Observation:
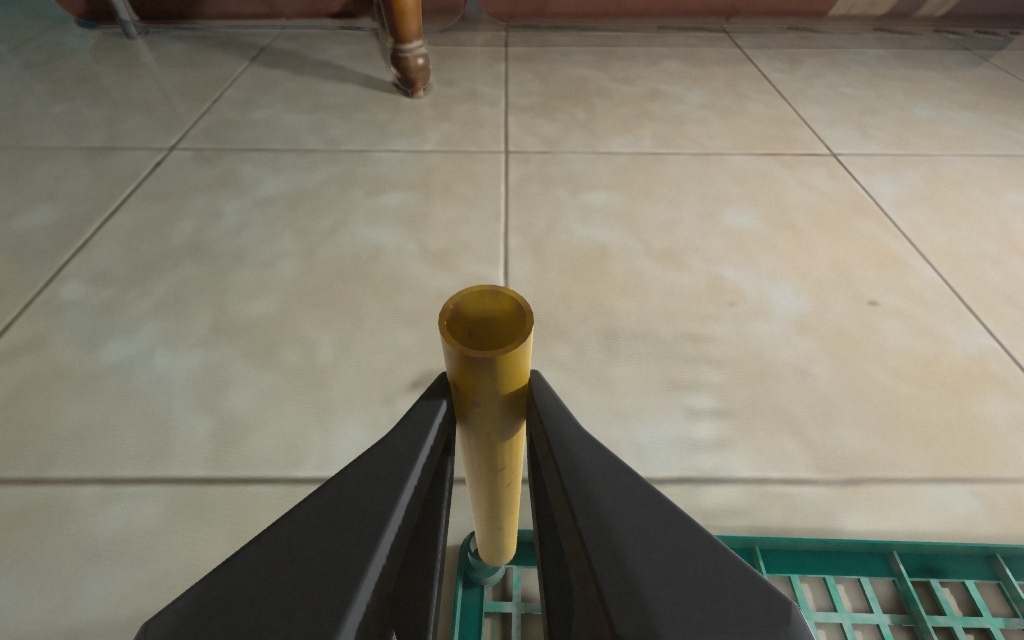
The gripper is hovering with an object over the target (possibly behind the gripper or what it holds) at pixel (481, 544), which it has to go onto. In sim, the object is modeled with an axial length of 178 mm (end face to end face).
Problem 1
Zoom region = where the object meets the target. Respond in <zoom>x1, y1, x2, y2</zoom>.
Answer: <zoom>440, 480, 560, 600</zoom>
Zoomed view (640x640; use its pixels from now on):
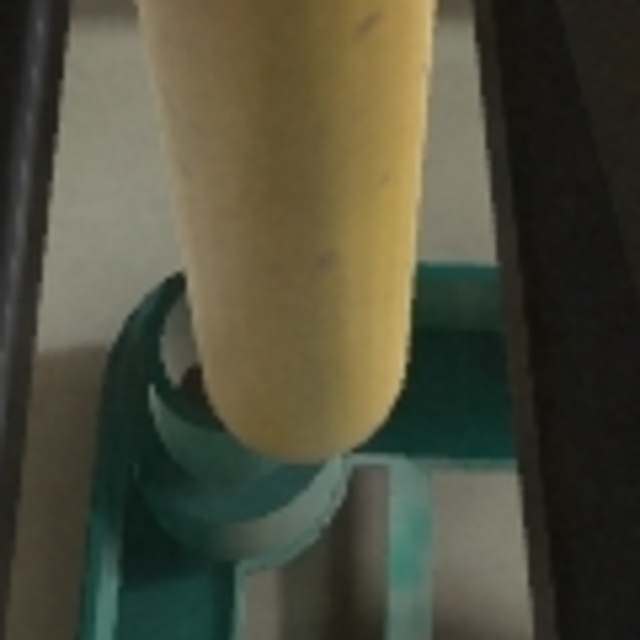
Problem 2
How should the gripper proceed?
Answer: Move the object 7.8 mm to the left and 1.2 mm toward the top of the picture. Then push it straight on.
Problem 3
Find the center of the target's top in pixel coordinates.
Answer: (223, 341)
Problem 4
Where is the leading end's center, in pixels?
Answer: (303, 348)
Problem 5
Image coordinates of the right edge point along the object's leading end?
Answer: (406, 349)
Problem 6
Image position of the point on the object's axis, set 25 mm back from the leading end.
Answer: (300, 274)
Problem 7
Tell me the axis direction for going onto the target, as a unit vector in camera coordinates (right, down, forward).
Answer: [-0.01, 0.64, 0.77]
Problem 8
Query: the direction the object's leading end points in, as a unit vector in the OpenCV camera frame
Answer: [-0.01, 0.64, 0.76]
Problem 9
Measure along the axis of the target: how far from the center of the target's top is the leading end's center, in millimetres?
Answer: Can't tell exactly when looking along the axis: about 0 to 8 mm. A look from the side would help.
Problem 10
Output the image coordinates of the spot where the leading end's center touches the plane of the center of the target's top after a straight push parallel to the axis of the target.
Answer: (304, 355)
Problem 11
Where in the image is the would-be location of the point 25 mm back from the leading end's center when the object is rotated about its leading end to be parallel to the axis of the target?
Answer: (299, 275)
